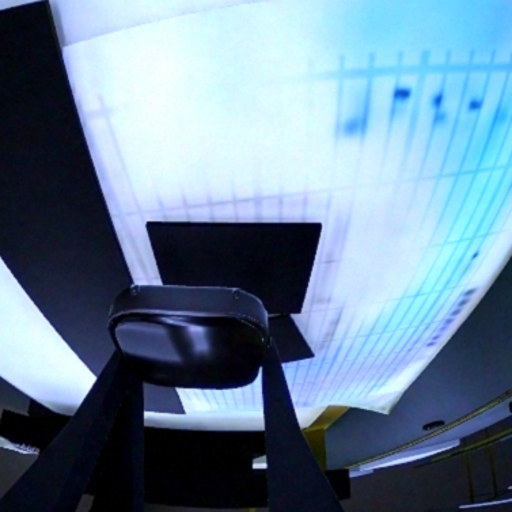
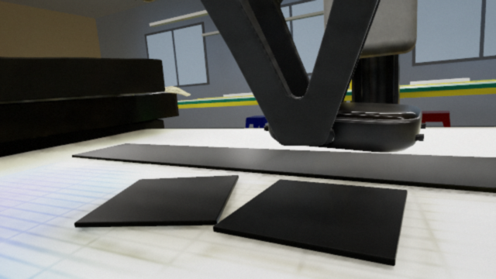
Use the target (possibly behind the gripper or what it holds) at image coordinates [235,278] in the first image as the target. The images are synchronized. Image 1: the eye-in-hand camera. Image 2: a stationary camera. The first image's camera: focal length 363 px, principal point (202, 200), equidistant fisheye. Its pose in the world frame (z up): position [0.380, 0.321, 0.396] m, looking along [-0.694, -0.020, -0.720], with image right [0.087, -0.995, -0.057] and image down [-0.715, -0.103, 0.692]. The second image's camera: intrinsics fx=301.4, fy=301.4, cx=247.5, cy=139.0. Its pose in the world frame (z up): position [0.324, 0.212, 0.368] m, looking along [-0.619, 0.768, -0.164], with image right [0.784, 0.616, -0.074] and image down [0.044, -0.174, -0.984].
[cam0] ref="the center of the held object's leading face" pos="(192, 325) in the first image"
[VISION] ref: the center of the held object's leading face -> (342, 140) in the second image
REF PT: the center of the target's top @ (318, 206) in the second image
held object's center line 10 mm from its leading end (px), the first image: (189, 355)
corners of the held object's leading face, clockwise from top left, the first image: (116, 278), (261, 283), (248, 357), (143, 352)
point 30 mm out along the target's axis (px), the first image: (235, 361)
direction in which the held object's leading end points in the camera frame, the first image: [0.06, -0.65, 0.75]
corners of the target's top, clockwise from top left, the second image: (211, 226), (280, 177), (408, 189), (396, 264)
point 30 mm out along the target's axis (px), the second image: (315, 121)
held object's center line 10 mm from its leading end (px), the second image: (343, 113)
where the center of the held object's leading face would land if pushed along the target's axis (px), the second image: (343, 195)
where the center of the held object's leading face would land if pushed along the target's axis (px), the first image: (196, 268)
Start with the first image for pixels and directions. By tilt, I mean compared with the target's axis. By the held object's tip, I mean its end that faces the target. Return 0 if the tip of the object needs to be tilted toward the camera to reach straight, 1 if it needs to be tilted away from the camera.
0
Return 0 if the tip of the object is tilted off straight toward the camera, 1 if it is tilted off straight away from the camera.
1
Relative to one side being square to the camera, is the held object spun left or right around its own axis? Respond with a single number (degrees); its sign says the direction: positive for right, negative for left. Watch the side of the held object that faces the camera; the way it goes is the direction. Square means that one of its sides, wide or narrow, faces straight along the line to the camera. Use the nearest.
-5
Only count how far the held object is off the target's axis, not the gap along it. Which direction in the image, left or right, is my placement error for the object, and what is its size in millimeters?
Left, 13.1 mm
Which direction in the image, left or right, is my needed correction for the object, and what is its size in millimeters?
Right, 13.1 mm
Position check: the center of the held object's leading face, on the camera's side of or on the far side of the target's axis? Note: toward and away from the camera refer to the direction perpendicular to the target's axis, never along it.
camera's side
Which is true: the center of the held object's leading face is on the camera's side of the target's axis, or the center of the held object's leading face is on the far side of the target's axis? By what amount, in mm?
5.2 mm to the camera's side
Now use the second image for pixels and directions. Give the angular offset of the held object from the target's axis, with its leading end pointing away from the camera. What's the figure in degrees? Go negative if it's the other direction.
1
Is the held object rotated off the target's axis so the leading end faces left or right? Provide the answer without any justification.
left
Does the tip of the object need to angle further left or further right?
Further right
